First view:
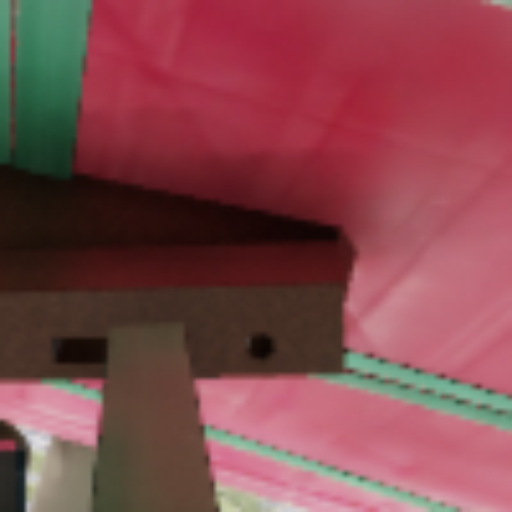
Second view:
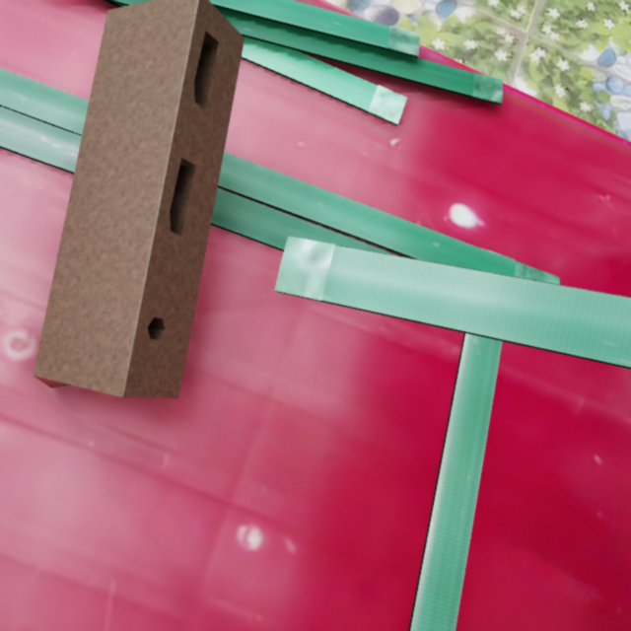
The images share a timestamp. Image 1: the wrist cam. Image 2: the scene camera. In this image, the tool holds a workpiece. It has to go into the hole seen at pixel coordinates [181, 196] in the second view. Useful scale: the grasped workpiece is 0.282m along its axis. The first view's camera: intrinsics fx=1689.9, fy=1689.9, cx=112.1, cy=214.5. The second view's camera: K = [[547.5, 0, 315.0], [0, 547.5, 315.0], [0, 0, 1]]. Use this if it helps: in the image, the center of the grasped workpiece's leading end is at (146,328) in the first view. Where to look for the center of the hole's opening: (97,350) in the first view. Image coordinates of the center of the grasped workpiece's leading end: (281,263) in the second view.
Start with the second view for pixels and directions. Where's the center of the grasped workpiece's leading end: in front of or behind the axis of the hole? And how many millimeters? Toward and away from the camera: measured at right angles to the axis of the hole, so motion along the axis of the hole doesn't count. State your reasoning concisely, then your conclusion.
The second view: leading end at (281,263), hole at (181,196)
The first view: leading end at (146,328), hole at (97,350)
Let g be the gap along the axis, d the offset away from the second view's camera, and s the offset downward in the second view
s ≈ 16.9 mm
In the second view it looks 26.0 mm out along the axis: 0.75 g + 0.66 d - 0.05 s = 26.0
In the first view it looks -7.6 mm out along the axis: 0.33 g - 0.78 d - 0.54 s = -7.6
Solving: g = 27.3 mm, d = 9.6 mm
=> Behind, 9.6 mm
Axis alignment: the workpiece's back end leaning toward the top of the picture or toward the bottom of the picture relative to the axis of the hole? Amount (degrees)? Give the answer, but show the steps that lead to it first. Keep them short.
Leading end at (281,263)
50 mm back along its center line: (466,300)
If it were straight, that would be at (465,277)
The difference has a component of 24.9 px toward the bottom of the picture
At about 4.2 px/mm, that's 24.9 / 4.2 = 5.9 mm
Its back end leans asin(5.9 / 50) = 7° that way, so its leading end points toward the top of the picture
=> Down, 7 degrees
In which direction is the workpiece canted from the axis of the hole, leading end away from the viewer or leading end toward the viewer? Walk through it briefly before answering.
If it were straight, the workpiece would be seen about 58° from end-on
It's seen about 66° from end-on
Its back end leans 66 - 58 = 8° away from the viewer, so its leading end points toward the viewer
=> Toward
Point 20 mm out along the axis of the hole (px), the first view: (88,380)
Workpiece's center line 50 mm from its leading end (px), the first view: (148,371)
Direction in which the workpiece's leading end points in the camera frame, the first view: [0.01, -0.09, 1.00]
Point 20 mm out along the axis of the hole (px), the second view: (240,197)
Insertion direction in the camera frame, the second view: [-0.88, -0.11, 0.46]
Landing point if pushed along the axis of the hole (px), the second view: (203,257)
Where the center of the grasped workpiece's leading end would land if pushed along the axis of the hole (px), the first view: (155,291)
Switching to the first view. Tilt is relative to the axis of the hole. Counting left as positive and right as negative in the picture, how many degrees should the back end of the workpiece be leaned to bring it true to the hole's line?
2°
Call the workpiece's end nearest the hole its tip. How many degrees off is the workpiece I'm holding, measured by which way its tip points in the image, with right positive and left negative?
-2°
